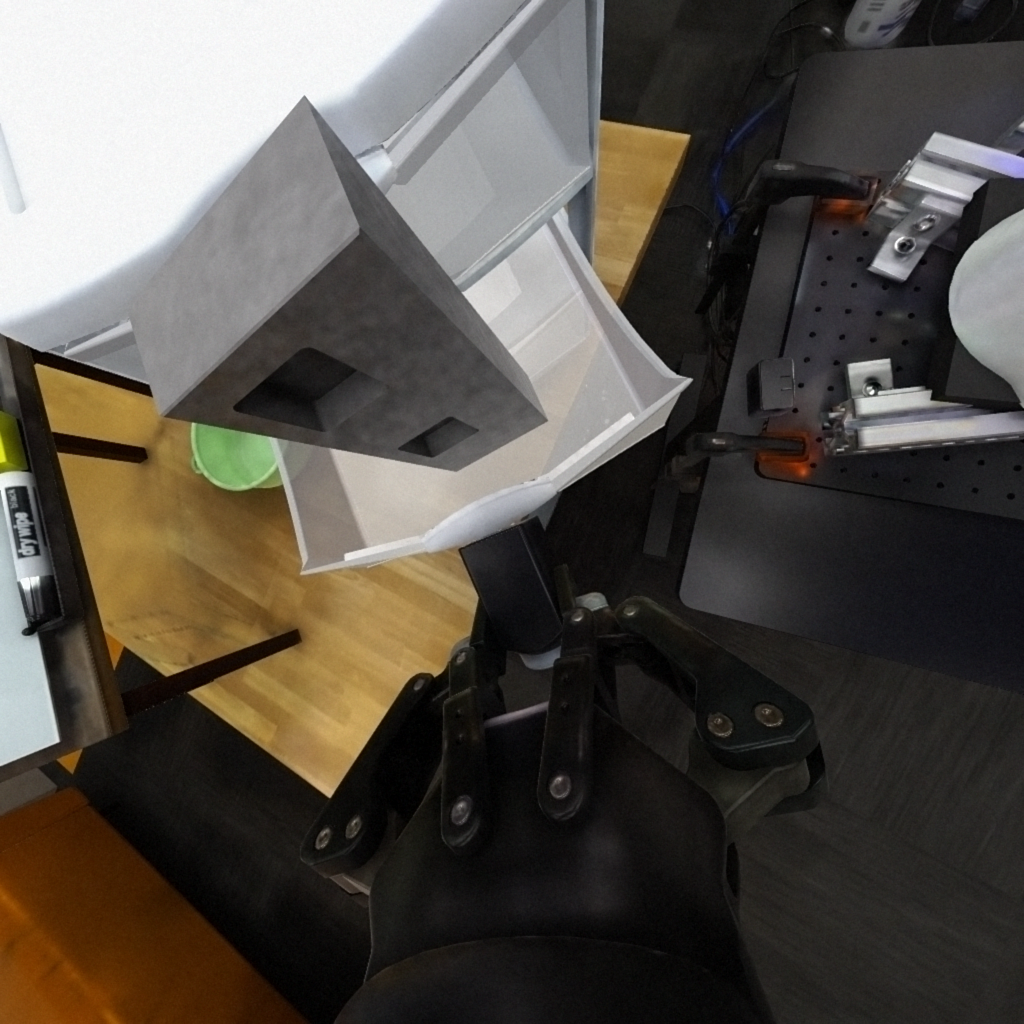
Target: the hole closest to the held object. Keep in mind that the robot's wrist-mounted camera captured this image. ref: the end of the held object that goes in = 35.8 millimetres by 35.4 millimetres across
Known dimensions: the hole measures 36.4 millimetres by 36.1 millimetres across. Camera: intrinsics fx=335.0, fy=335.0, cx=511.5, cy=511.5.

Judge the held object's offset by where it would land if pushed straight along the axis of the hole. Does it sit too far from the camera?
No.
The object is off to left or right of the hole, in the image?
Right
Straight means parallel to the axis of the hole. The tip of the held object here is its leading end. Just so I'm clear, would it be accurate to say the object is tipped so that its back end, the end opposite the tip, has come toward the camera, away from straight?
No
